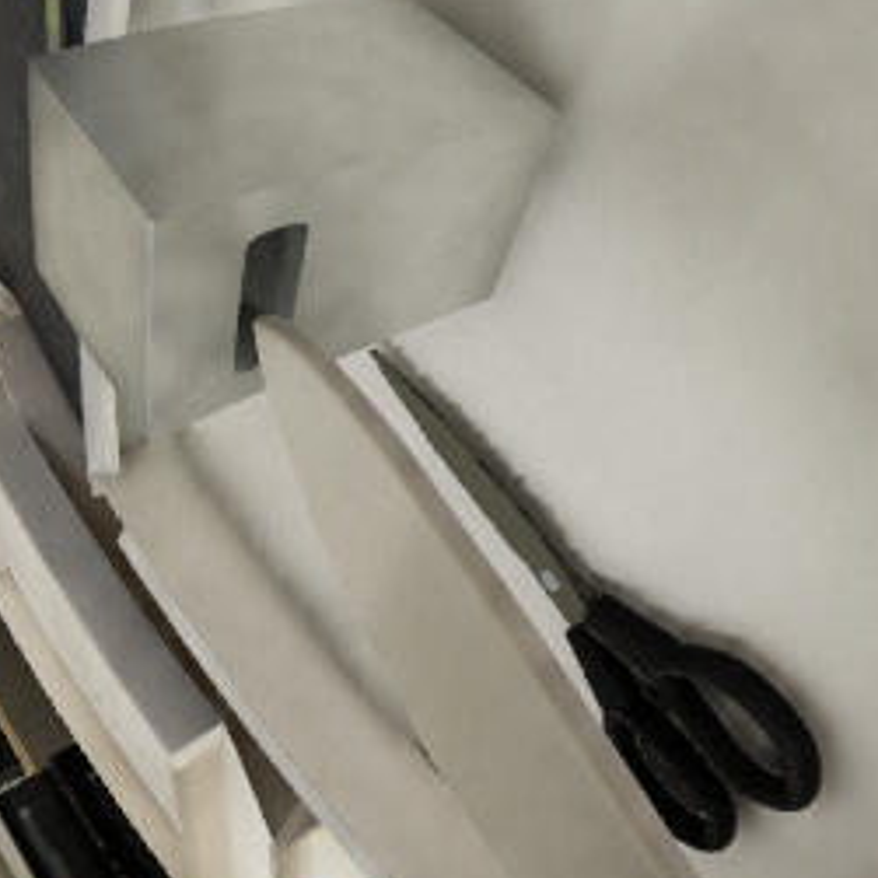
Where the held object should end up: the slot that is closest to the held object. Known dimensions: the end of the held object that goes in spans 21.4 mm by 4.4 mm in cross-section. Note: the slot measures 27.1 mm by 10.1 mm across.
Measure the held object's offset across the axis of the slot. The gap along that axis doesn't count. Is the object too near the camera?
Yes
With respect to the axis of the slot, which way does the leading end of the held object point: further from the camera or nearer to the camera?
further
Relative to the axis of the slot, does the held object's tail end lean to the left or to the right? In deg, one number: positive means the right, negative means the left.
-10
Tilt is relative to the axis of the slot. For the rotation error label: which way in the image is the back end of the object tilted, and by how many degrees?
Left, 10°
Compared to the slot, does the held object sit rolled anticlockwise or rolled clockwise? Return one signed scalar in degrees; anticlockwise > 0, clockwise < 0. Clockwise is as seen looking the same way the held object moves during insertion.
-15
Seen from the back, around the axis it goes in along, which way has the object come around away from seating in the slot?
Clockwise
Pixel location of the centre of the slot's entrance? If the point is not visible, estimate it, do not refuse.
[268, 301]
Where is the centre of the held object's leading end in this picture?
[264, 316]
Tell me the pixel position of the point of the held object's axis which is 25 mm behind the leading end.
[337, 453]
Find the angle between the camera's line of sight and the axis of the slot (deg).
53
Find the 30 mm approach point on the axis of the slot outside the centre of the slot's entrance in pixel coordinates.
[389, 442]
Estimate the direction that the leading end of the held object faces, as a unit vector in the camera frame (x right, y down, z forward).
[-0.54, -0.81, 0.21]
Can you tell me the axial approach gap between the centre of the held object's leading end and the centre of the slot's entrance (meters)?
0.0031
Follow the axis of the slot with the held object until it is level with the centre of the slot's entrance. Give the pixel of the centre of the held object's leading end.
[253, 303]
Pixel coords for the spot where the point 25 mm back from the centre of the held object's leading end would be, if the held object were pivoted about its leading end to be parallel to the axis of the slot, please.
[365, 436]
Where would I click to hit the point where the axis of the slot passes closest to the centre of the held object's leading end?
[279, 314]
